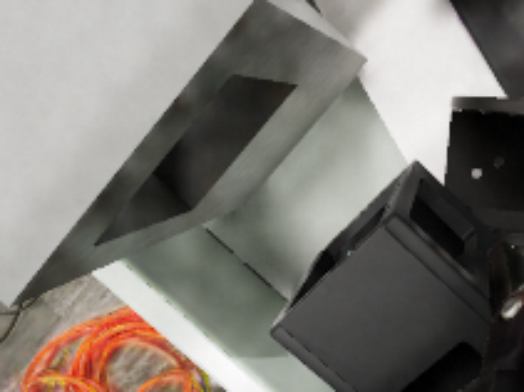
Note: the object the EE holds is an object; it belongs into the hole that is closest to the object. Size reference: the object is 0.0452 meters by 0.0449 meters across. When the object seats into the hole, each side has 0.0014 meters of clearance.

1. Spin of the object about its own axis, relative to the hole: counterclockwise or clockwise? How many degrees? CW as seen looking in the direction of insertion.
Counterclockwise, 9 degrees

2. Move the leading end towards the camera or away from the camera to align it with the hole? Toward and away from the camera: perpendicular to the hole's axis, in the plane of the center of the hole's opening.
Towards

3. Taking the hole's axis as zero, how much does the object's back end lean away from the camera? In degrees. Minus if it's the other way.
7

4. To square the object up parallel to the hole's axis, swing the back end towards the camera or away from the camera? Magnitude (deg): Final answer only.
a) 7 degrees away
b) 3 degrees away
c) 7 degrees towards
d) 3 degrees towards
c

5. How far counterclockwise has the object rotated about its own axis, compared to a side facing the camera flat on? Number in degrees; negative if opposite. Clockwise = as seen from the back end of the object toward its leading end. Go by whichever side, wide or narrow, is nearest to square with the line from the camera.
25
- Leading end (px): (347, 237)
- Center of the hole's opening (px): (208, 155)
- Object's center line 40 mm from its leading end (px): (455, 335)
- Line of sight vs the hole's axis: 76 degrees
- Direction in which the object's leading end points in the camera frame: [-0.72, -0.68, -0.15]
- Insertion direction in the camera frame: [-0.74, -0.67, -0.04]
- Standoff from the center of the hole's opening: 38 mm
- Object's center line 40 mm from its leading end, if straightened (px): (460, 338)
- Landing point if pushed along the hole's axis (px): (237, 138)
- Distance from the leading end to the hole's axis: 12 mm
